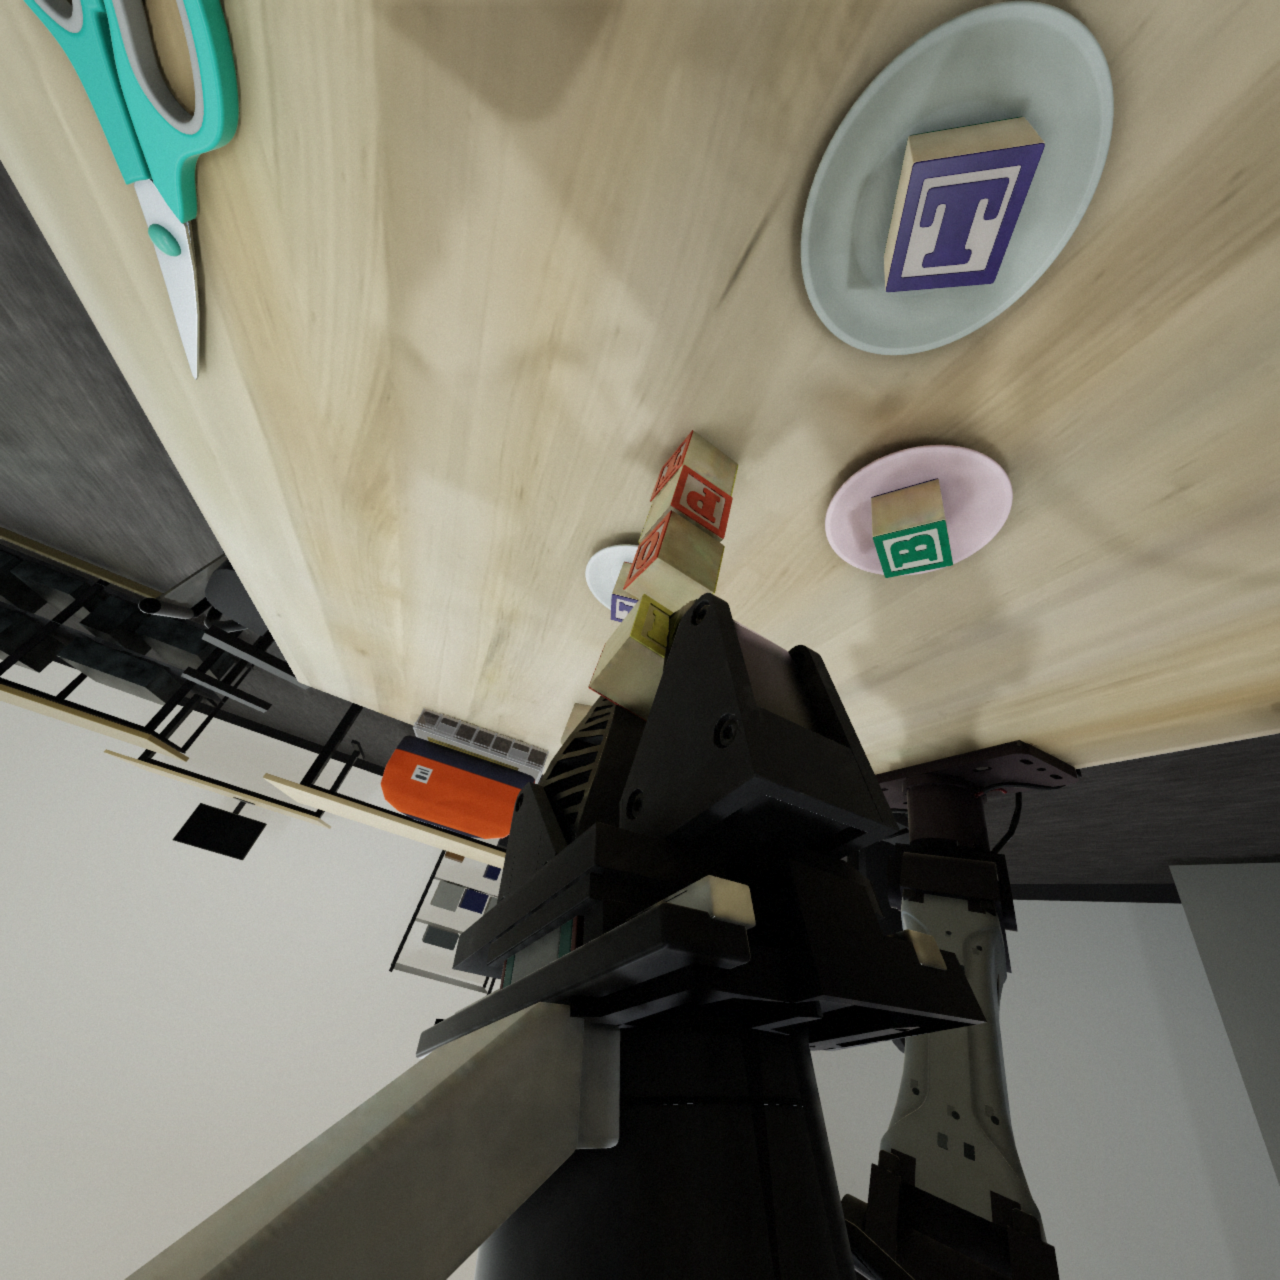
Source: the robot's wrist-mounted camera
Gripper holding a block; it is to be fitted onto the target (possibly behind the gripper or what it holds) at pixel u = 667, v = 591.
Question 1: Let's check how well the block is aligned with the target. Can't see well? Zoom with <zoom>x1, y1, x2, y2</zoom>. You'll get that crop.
<zoom>520, 440, 790, 710</zoom>
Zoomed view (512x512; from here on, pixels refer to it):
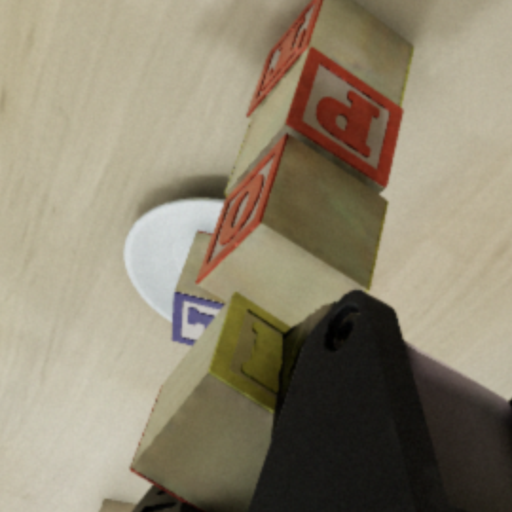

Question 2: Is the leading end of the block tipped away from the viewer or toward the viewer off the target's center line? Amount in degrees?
away, 21.2°

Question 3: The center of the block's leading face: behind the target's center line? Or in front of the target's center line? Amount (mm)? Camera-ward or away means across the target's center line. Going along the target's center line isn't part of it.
behind, 0.1 mm

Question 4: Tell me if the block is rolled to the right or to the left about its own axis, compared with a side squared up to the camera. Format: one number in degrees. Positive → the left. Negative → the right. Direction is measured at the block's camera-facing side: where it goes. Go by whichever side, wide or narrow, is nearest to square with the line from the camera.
-22.4
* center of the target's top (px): (279, 287)
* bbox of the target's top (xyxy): [193, 220, 371, 344]
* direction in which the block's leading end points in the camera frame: [0.16, -0.56, 0.81]
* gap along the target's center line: 25.3 mm
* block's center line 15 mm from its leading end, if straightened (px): (236, 434)
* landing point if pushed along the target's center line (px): (278, 287)
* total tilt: 21.2°
